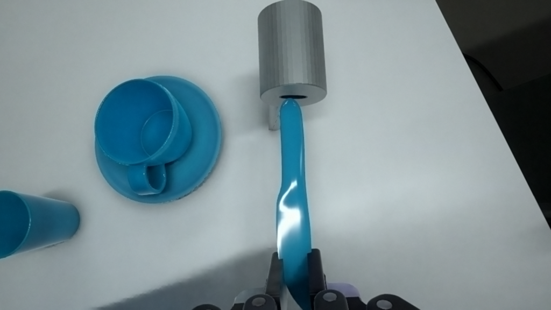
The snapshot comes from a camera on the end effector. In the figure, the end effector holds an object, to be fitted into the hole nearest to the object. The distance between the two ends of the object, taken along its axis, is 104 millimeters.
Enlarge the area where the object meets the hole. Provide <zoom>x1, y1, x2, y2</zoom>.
<zoom>230, 70, 340, 180</zoom>
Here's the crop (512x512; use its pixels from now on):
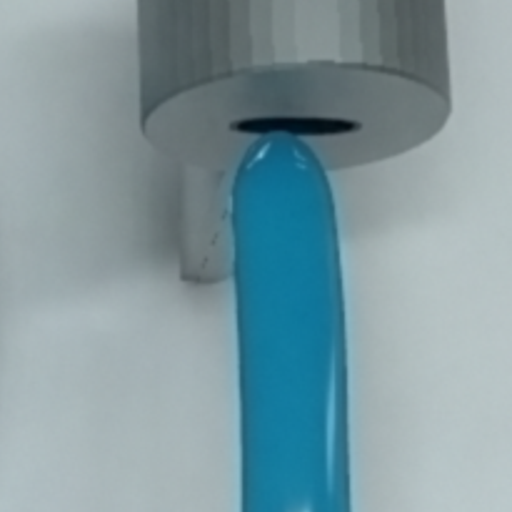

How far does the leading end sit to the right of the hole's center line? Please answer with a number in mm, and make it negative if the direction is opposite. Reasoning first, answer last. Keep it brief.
Leading end at (278, 134), hole at (295, 126)
Gap along the axis ≈ 2.5 mm
Pushed straight in, it lands at (277, 113)
Its miss has a component of 17.2 px to the left
Scale that way ≈ 8.7 px/mm
Offset = 17.2 / 8.7 = 2.0 mm
=> -2.0

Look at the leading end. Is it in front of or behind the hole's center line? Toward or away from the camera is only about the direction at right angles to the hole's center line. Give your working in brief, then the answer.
Leading end at (278, 134), hole at (295, 126)
Gap along the axis ≈ 2.5 mm
Pushed straight in, it lands at (277, 113)
Its miss has a component of 14.4 px toward the viewer
Scale that way ≈ 3.02 px/mm
Offset = 14.4 / 3.02 = 4.8 mm
=> in front

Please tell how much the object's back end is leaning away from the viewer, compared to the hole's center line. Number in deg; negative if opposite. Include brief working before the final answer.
Leading end at (278, 134)
30 mm back along its center line: (291, 394)
If it were straight, that would be at (291, 396)
The difference has a component of 1.4 px toward the viewer
At about 1.54 px/mm, that's 1.4 / 1.54 = 0.9 mm
Its back end leans asin(0.9 / 30) = 2° that way, so its leading end points away from the viewer
=> -2

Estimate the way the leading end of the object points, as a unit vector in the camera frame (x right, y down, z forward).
[-0.04, -0.98, 0.20]

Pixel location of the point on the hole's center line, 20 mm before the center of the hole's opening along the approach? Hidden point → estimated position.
(304, 294)
